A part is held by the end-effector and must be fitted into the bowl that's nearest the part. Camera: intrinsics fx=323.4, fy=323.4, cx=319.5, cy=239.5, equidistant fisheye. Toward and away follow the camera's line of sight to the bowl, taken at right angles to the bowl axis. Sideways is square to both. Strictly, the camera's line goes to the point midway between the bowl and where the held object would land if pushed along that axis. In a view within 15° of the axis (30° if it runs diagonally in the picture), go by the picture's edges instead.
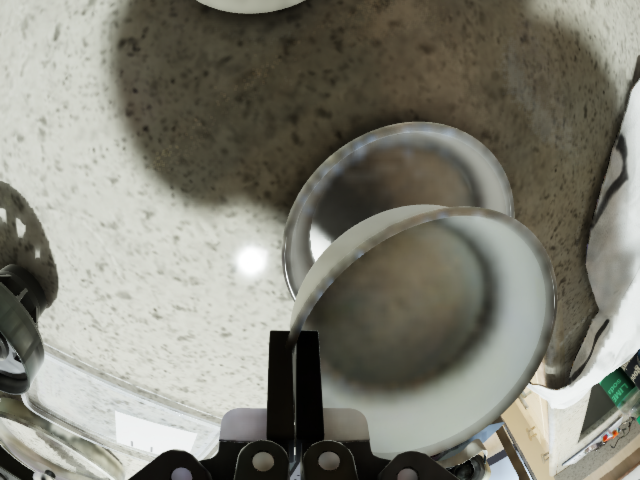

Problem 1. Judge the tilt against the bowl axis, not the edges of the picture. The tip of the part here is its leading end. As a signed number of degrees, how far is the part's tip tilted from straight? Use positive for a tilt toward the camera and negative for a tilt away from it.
-10°
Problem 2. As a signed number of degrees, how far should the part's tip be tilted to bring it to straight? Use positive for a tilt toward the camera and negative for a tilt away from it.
+10°
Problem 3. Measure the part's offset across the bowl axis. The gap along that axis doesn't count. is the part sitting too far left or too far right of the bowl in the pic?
too far left
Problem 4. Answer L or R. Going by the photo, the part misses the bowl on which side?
L
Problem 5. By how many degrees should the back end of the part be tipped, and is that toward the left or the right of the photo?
7°, toward the left.
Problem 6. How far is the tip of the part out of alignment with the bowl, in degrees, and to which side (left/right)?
7 degrees, left
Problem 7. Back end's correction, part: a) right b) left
b
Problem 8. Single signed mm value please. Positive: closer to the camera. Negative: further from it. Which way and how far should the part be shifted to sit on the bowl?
4.1
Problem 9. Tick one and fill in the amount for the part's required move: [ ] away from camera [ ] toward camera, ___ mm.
Toward camera, 4.1 mm
